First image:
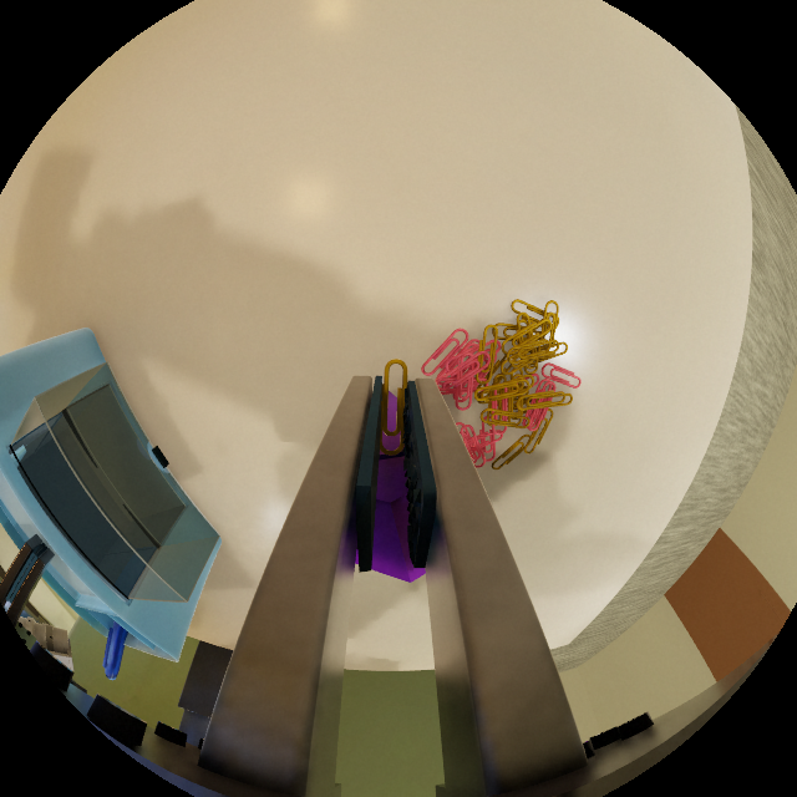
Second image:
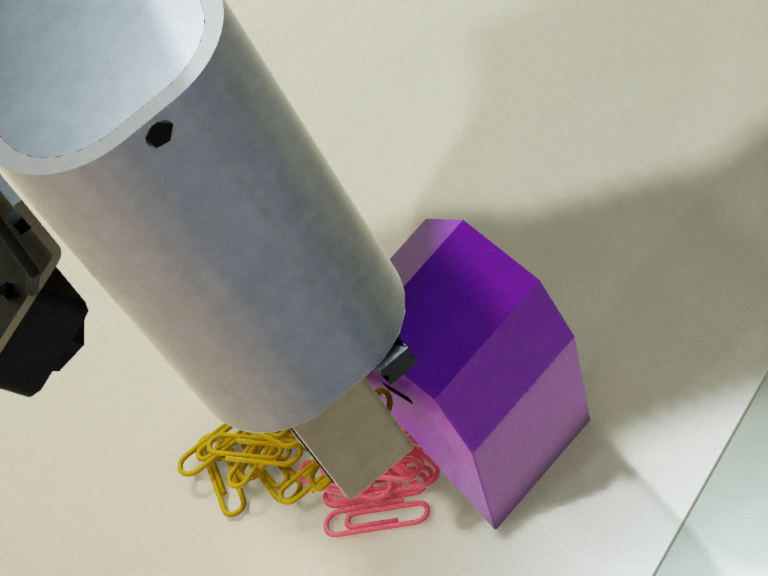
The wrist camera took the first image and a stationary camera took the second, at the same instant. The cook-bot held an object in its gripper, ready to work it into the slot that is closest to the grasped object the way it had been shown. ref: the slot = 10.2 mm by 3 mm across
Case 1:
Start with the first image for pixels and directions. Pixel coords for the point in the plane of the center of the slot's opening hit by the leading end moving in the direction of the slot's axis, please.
(391, 459)

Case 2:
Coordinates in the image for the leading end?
(390, 455)

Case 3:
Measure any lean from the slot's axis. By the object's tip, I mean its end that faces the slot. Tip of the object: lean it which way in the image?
Right

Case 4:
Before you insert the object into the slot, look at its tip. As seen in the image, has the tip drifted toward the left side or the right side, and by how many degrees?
The left side, 14 degrees

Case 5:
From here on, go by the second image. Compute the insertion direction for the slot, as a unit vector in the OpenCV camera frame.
[0.65, -0.73, 0.23]

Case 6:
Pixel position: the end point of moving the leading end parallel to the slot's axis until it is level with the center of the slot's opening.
(392, 387)

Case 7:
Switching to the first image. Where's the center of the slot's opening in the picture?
(389, 456)

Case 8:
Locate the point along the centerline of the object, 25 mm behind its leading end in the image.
(393, 373)

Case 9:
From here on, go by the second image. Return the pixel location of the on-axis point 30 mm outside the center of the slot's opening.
(312, 489)

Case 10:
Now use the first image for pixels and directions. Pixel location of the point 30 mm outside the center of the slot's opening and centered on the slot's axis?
(369, 364)

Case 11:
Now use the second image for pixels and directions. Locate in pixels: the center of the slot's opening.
(397, 392)

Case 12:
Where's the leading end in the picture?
(388, 391)

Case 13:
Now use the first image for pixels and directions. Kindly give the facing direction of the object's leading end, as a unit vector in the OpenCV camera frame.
[-0.04, 1.00, 0.03]

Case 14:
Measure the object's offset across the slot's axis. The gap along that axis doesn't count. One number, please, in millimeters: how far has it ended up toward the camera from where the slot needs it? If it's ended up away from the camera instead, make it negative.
+2 mm

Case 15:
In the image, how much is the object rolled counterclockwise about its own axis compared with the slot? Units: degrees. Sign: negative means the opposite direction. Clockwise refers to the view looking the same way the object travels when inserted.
-1

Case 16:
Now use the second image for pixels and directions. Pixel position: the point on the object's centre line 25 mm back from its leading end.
(324, 475)

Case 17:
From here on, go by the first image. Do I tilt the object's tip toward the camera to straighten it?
No.

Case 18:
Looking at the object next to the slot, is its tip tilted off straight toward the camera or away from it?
Its tip is tilted off toward the camera.
